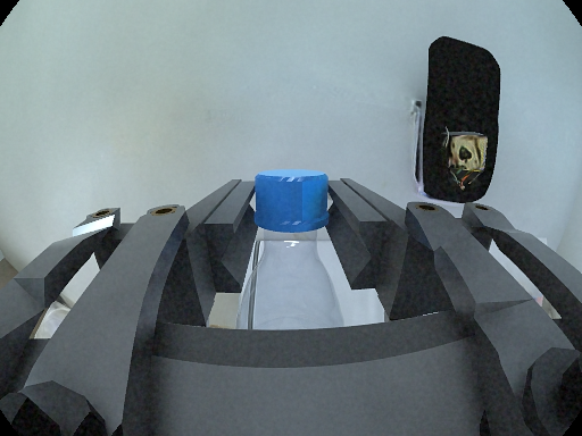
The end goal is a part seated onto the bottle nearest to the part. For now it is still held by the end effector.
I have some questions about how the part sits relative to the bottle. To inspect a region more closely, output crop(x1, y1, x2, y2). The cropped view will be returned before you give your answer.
crop(220, 140, 360, 280)
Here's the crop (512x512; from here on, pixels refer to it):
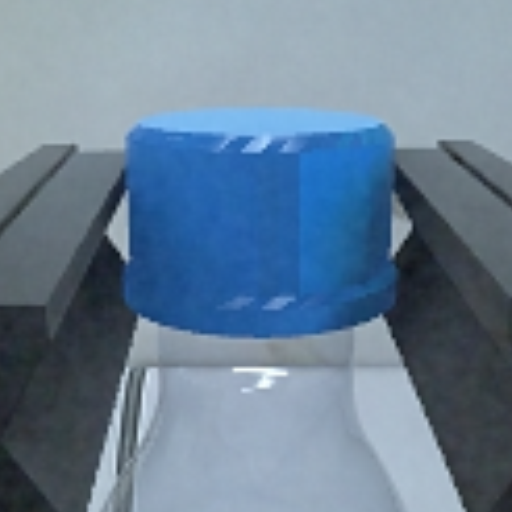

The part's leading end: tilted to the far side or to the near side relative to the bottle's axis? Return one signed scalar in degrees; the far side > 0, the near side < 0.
-9

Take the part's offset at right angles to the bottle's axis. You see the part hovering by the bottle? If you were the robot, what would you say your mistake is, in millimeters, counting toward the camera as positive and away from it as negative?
+5 mm

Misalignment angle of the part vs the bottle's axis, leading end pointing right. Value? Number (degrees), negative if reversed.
0

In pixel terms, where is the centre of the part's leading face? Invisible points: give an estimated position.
(260, 291)

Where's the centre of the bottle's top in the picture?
(255, 333)

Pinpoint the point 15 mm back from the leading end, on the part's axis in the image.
(260, 169)

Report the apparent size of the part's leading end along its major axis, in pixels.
272 px

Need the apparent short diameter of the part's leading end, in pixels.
84 px

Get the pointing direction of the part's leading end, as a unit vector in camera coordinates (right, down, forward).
[0.00, 0.95, 0.30]

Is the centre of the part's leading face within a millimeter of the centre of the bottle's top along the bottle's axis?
No

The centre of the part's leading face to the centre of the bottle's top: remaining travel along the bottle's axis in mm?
9 mm

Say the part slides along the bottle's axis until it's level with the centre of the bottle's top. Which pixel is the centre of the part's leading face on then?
(260, 352)

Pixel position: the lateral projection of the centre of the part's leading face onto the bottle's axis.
(255, 273)

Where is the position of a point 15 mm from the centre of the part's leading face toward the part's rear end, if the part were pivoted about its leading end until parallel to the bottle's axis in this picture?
(260, 174)
